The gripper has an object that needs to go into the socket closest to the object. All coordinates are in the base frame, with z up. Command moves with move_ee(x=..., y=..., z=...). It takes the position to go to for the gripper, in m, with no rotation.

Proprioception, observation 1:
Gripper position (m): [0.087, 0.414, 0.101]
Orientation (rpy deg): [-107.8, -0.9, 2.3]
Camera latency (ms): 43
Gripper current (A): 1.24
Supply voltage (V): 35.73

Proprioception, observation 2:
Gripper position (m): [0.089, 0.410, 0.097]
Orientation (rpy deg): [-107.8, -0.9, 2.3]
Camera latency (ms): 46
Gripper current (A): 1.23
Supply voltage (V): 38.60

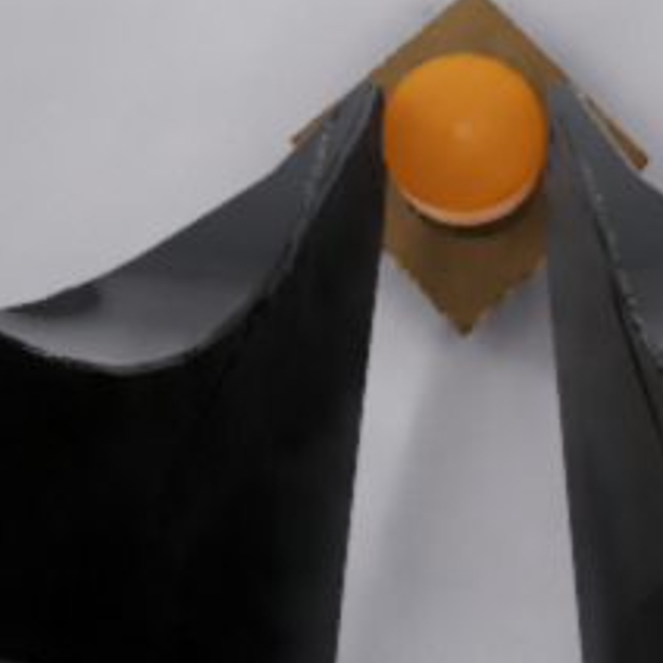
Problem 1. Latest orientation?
[-107.8, -0.9, 2.3]

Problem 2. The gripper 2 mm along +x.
move_ee(x=0.091, y=0.410, z=0.097)
